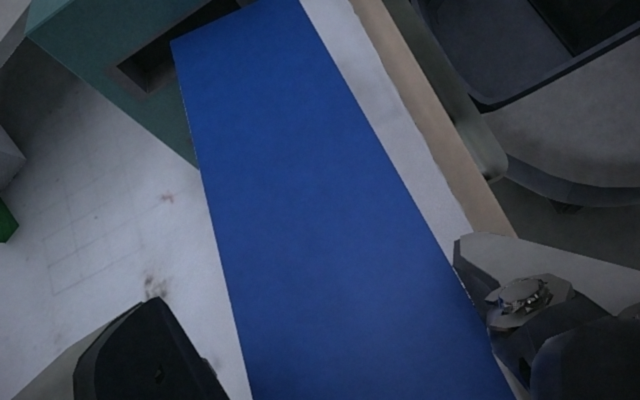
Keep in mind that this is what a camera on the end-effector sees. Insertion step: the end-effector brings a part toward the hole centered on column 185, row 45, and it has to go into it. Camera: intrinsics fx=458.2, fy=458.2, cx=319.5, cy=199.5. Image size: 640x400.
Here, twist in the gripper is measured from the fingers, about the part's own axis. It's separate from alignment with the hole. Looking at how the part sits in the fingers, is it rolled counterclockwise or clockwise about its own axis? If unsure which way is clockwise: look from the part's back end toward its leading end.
Clockwise
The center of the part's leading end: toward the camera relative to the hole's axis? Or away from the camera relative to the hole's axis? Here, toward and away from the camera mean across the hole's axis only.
Toward
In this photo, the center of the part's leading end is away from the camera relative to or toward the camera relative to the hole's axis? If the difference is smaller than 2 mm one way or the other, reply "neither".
Toward
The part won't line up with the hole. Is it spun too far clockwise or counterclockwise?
It's spun 11° too far clockwise.
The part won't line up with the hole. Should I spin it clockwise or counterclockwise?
Spin it 11° counterclockwise.
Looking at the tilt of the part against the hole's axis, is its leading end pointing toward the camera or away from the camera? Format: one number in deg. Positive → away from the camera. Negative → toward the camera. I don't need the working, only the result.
-1
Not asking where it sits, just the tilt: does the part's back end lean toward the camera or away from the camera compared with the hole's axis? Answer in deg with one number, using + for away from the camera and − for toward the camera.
+1
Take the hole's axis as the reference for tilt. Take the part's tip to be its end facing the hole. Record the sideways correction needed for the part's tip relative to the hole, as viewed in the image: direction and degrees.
Right, 3°
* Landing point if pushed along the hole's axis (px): x=236, y=26
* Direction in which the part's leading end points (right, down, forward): [-0.32, -0.76, 0.57]
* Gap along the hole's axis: 1.9 mm
